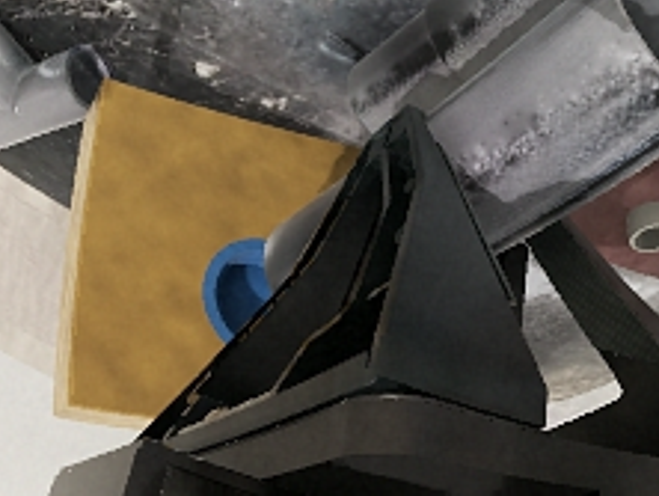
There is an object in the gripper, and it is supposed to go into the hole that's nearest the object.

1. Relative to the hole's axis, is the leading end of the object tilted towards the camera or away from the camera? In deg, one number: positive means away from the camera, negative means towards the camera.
-2

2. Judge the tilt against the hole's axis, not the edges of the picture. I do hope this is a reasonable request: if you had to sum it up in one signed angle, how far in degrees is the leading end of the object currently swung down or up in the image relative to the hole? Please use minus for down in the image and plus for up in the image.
+3°

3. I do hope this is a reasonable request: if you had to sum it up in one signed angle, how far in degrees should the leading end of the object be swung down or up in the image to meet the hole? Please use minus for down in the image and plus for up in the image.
-3°

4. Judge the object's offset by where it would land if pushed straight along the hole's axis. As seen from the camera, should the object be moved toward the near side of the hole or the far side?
far

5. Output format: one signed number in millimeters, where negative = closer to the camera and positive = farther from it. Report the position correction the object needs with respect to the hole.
3.5

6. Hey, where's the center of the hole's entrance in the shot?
(269, 301)

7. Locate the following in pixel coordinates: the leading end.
(318, 272)

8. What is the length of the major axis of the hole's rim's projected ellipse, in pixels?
114 px

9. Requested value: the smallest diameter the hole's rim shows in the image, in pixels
94 px

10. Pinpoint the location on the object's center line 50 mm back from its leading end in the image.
(449, 193)

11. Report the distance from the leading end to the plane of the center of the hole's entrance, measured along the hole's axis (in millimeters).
34.3 mm

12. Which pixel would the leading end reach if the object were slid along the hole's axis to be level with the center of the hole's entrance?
(263, 310)

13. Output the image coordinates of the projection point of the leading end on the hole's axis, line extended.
(324, 262)

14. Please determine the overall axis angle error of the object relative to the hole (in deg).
4 degrees
